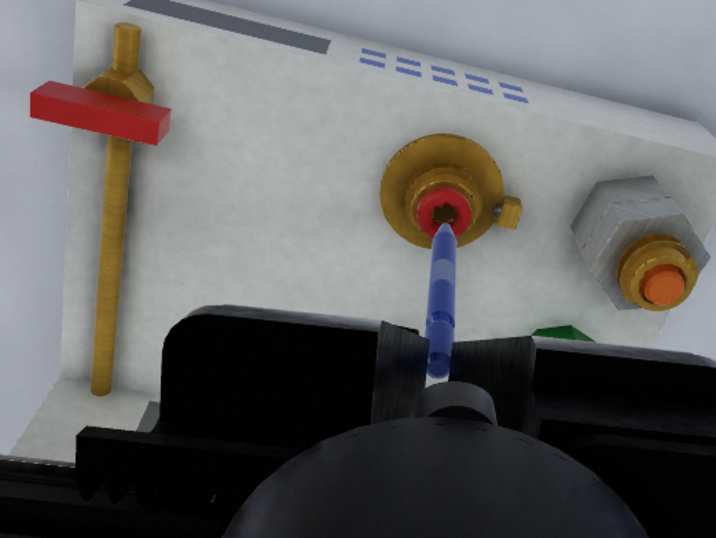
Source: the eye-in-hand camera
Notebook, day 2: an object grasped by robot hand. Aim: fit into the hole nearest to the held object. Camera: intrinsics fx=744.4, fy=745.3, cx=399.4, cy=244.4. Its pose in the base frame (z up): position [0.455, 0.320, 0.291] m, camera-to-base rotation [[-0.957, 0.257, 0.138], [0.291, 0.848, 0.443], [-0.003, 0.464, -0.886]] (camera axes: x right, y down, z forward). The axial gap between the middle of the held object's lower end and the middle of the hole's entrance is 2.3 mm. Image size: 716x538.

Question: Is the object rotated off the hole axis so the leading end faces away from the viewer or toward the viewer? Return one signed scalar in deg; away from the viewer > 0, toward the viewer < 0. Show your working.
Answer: If it were straight, the object would be seen about 26° from end-on
It's seen about 26° from end-on
Its back end leans 26 - 26 = 0°
Answer: 0
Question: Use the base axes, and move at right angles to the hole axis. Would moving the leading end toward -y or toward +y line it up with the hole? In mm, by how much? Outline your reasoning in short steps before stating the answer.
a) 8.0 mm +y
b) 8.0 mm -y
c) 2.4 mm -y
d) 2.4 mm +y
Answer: Move to the right ≈ 0.0 mm, along [-0.99, 0.16, 0.00]
Move away from the viewer ≈ -2.4 mm, along [0.16, 0.99, 0.00]
y: 0.0 × 0.16 + -2.4 × 0.99 = -2.4 mm
Answer: c
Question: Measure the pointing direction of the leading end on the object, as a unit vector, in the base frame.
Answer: [-0.07, 0.03, -1.00]
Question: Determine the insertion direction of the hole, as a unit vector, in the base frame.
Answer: [0.00, 0.00, -1.00]
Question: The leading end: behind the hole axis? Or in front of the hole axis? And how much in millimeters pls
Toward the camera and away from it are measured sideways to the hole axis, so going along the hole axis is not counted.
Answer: 2.4 mm behind
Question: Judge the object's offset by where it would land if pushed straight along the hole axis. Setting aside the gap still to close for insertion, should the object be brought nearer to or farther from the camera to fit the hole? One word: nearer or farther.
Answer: nearer
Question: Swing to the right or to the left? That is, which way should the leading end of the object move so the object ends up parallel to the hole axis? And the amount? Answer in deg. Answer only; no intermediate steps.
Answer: 4 deg left
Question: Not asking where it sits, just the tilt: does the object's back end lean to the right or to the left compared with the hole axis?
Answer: left
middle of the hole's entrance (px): (444, 217)
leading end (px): (445, 227)
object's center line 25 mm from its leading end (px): (443, 263)
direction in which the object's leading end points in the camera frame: [0.08, -0.46, 0.89]
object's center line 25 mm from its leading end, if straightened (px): (449, 264)
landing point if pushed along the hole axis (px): (445, 224)
